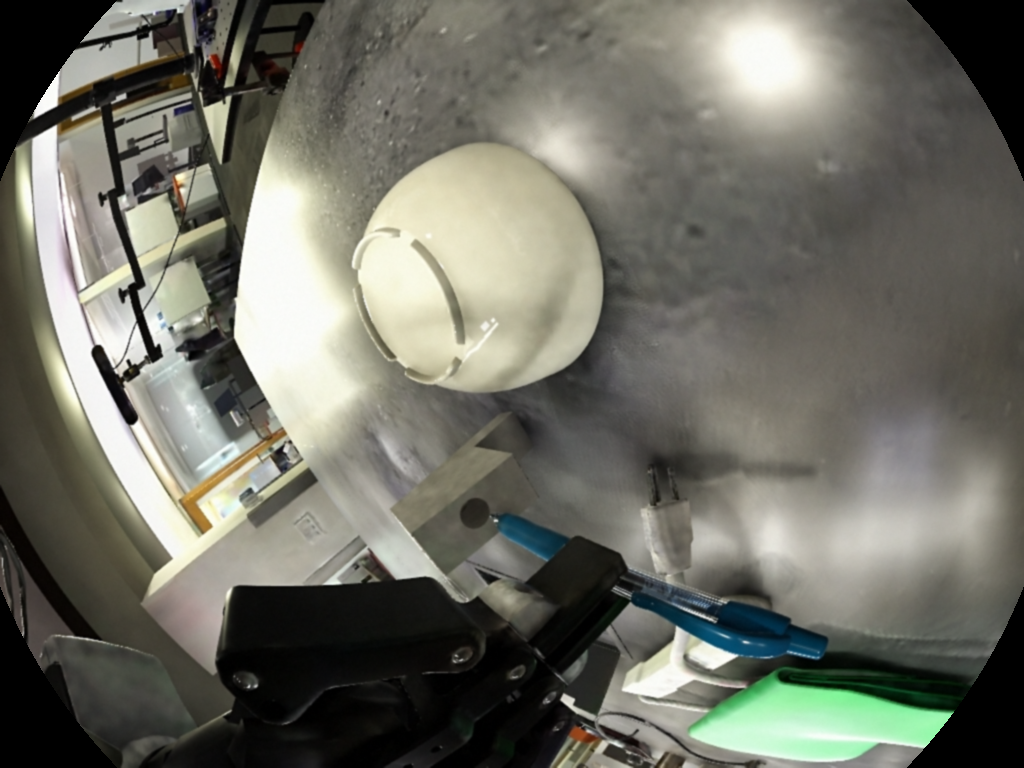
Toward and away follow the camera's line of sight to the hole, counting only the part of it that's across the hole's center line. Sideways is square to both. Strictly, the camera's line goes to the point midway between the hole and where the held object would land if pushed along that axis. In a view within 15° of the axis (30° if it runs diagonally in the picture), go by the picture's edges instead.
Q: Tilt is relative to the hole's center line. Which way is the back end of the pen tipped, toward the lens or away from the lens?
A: Away from the lens
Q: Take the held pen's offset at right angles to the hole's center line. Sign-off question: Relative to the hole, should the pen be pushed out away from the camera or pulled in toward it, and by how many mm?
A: In toward the camera, 5.5 mm
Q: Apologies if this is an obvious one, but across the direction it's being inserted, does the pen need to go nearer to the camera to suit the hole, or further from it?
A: nearer
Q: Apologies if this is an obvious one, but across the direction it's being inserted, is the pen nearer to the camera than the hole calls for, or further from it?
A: further
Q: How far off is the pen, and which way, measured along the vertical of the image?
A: 2.9 mm toward the top
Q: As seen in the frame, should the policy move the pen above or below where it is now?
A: Below
